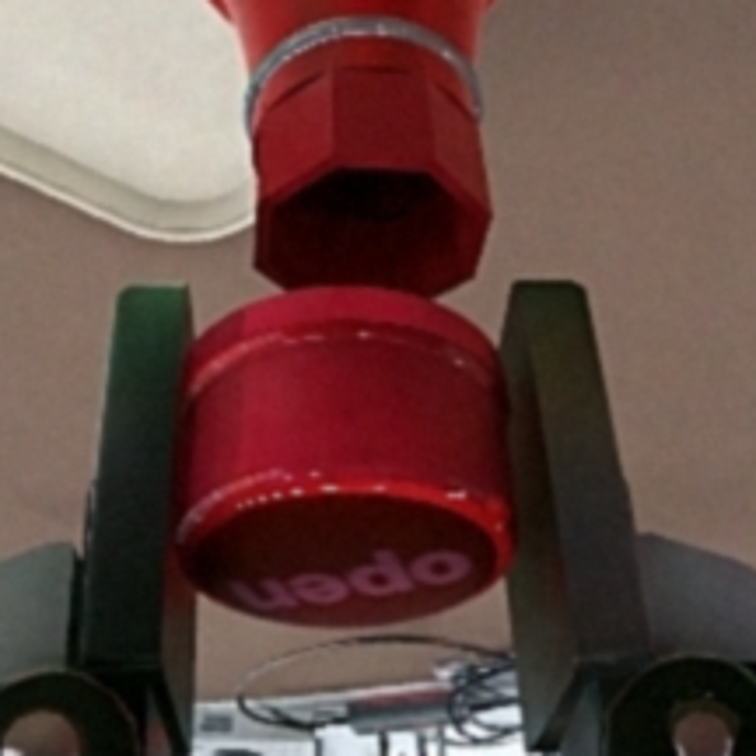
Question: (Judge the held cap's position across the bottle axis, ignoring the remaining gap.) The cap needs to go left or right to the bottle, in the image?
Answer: Right
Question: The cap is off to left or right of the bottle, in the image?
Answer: Left
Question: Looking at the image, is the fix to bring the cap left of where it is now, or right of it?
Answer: The fix is to bring it right.
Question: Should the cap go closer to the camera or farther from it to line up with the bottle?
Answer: Closer
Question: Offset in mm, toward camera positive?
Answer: -2.0 mm
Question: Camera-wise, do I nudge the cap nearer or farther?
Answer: nearer
